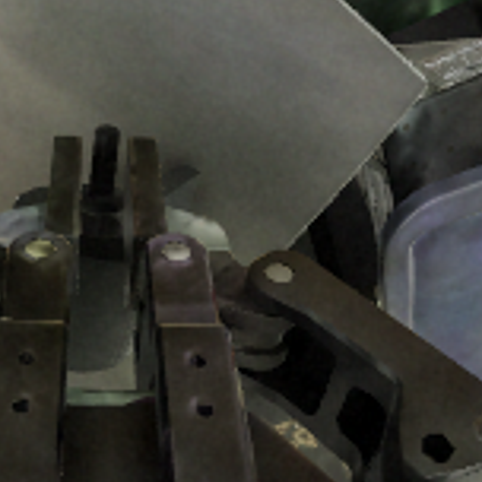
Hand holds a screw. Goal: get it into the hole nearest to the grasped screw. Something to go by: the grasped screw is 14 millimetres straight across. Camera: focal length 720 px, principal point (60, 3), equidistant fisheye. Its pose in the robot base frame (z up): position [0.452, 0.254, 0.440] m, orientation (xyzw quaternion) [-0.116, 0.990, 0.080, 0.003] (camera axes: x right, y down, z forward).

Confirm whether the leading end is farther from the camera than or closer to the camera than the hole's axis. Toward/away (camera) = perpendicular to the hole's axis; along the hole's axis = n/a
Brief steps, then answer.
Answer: Leading end at (98, 211), hole at (91, 220)
Gap along the axis ≈ 8.1 mm
Pushed straight in, it lands at (90, 239)
Its miss has a component of 18.5 px closer to the camera
Scale that way ≈ 1.72 px/mm
Offset = 18.5 / 1.72 = 10.8 mm
=> closer

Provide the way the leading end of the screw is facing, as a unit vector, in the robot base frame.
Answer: [-0.15, 0.99, -0.01]

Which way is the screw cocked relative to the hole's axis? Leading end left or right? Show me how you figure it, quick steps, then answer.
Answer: Leading end at (98, 211)
20 mm back along its center line: (106, 134)
If it were straight, that would be at (119, 136)
The difference has a component of 13.0 px left
At about 4.28 px/mm, that's 13.0 / 4.28 = 3.0 mm
Its tail end leans asin(3.0 / 20) = 9° that way, so its leading end points right
=> right

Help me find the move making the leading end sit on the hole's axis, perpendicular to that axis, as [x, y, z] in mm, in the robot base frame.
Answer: [-0.5, 0.0, -10.8]

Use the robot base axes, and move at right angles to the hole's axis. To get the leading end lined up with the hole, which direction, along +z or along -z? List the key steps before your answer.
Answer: Move right ≈ -1.0 mm, along [-0.99, 0.00, 0.14]
Move farther from the camera ≈ 10.8 mm, along [-0.14, 0.00, -0.99]
z: -1.0 × 0.14 + 10.8 × -0.99 = -10.8 mm
=> -z

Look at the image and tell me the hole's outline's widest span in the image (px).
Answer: 62

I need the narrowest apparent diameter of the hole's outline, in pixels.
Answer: 26

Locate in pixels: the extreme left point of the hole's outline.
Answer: (61, 212)
